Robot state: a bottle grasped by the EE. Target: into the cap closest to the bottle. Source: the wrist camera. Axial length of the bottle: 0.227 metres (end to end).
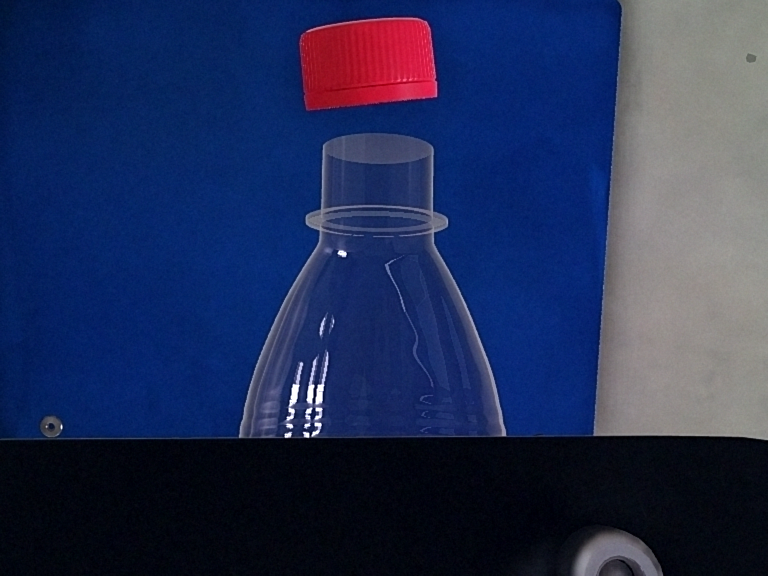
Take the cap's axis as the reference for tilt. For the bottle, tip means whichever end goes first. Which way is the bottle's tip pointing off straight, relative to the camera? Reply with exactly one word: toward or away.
away

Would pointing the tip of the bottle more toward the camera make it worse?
No
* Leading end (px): x=378, y=149
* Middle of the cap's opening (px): x=371, y=103
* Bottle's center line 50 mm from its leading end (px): x=374, y=369
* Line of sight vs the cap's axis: 90°
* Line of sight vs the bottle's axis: 74°
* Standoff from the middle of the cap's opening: 10.4 mm
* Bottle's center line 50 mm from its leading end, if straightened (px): x=399, y=356
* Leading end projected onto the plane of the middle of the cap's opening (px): x=373, y=102
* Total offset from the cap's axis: 11.9 mm
